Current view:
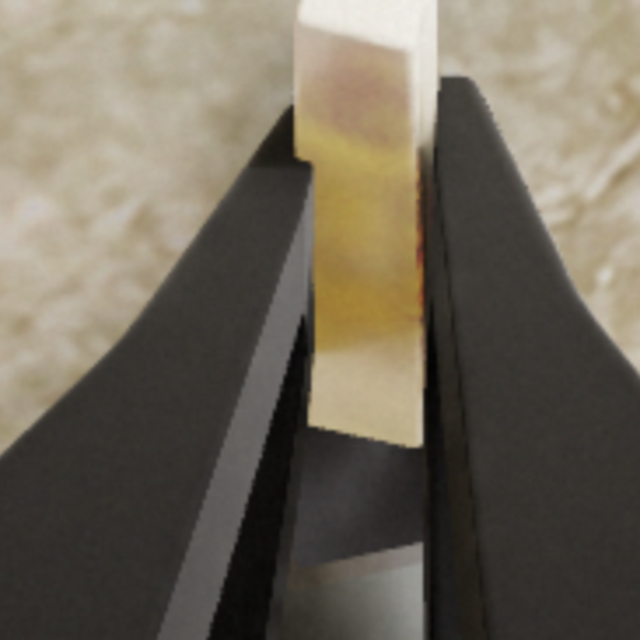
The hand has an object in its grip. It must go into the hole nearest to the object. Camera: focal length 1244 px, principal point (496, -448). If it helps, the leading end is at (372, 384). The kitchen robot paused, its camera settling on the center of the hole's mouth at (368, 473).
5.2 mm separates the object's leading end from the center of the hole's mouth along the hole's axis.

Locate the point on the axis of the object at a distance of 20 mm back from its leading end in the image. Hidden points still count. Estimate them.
(371, 230)
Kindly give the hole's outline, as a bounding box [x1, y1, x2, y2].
[281, 388, 463, 571]
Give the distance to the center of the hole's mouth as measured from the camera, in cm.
13.4 cm
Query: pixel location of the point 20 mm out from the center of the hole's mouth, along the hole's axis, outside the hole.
(369, 299)
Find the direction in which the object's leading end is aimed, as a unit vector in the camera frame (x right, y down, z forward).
[-0.04, 0.91, 0.42]
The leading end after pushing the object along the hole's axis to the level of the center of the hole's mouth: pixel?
(372, 426)
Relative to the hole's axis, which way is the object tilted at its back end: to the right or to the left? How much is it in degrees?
0°
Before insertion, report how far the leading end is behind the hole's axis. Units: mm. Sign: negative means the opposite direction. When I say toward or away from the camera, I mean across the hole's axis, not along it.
+4.1
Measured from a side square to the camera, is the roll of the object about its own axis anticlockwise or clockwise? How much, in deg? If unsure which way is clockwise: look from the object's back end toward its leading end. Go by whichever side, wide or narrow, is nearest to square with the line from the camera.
14° clockwise
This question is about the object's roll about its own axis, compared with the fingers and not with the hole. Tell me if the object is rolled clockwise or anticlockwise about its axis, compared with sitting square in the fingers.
Clockwise
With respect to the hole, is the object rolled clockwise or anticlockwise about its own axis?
Clockwise
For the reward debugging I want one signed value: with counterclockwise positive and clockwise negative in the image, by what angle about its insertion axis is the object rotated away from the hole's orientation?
-21°
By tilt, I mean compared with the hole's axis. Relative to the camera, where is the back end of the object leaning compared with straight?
Toward the camera
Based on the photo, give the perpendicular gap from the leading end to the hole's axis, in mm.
4.1
